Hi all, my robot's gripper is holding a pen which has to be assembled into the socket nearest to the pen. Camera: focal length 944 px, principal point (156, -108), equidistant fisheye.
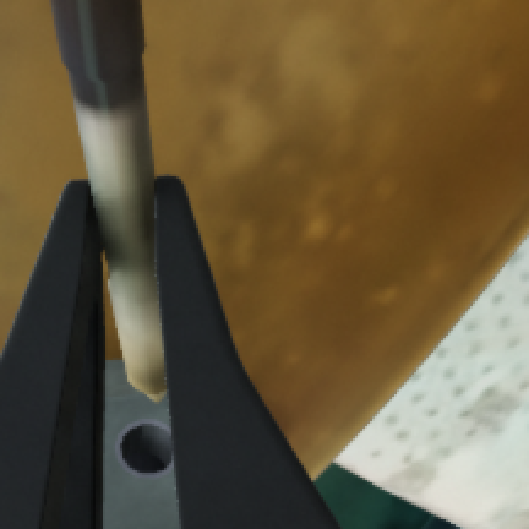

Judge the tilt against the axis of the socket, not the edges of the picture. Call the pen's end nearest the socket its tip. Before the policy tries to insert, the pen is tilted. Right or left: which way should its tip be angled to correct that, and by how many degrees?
Left, 8 degrees
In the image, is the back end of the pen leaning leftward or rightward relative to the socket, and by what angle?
Leftward, 8°
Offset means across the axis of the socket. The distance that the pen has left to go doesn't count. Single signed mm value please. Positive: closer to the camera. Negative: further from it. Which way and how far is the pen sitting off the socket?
-10.1
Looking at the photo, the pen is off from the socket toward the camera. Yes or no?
No
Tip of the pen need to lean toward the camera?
No
